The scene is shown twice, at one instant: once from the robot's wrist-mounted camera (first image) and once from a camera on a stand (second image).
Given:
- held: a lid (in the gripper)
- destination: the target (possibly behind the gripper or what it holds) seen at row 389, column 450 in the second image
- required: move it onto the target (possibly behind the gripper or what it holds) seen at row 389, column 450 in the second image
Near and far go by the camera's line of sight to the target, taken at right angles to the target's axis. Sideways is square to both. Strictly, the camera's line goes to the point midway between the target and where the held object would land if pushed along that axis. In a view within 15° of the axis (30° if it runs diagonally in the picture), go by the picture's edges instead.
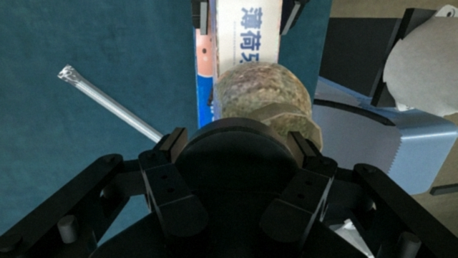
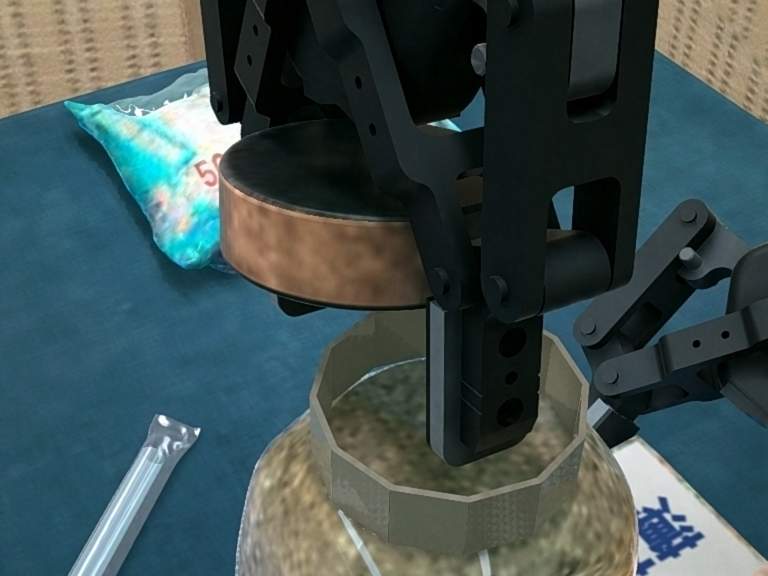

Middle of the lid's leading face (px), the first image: (235, 171)
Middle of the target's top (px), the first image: (282, 153)
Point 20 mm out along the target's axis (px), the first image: (295, 171)
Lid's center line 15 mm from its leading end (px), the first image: (235, 185)
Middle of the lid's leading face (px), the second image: (369, 248)
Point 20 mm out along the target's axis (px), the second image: (456, 320)
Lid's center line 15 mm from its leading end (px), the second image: (372, 184)
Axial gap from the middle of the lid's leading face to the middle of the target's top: 13.7 mm
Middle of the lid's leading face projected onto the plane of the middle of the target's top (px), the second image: (368, 295)
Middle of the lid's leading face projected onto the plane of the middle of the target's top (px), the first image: (231, 157)
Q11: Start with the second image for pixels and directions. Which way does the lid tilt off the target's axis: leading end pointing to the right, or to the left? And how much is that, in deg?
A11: Left, 1°
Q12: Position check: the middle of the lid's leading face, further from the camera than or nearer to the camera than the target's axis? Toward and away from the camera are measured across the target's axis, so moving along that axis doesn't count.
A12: Further
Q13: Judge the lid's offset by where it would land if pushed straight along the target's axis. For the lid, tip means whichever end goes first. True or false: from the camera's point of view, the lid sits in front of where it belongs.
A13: False
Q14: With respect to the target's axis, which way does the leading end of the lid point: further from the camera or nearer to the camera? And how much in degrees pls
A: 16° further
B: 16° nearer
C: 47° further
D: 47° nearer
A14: B
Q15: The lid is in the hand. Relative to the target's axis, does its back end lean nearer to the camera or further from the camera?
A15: Further
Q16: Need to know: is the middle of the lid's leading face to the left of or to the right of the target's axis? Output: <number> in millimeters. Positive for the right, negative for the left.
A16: -18.8
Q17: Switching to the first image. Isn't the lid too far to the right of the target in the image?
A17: No
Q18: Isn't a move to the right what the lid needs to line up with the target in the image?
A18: Yes
